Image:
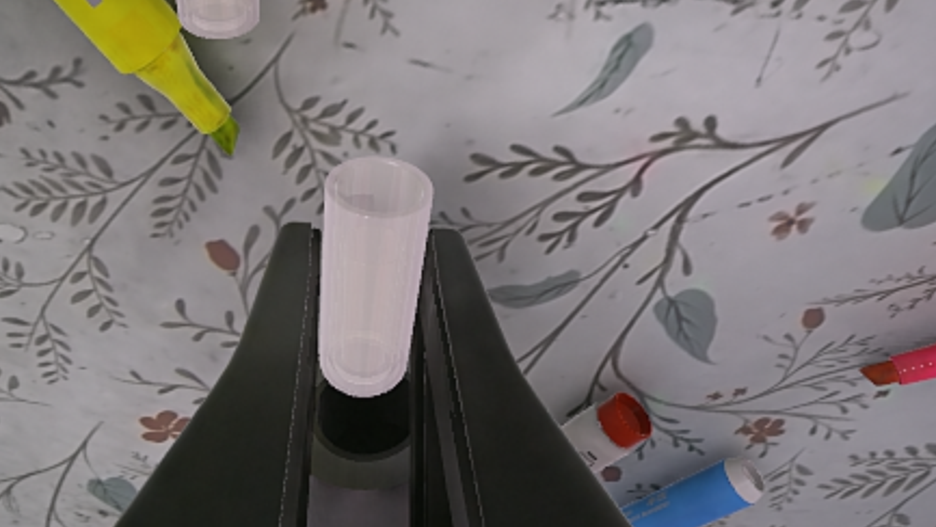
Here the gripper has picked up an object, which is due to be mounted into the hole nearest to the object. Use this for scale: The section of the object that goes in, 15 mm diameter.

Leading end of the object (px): (362, 363)
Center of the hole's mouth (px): (367, 408)
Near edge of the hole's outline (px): (374, 454)
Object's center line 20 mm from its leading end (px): (371, 274)
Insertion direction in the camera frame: [0.11, 0.71, 0.70]
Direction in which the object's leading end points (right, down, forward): [-0.04, 0.76, 0.65]
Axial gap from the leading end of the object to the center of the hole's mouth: 12.5 mm
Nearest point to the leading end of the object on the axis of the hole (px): (361, 365)
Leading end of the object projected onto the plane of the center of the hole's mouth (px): (368, 407)
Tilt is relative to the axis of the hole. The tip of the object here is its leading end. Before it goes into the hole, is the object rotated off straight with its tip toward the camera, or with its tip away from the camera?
It's rotated with its tip toward the camera.
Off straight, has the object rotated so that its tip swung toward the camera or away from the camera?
Toward the camera
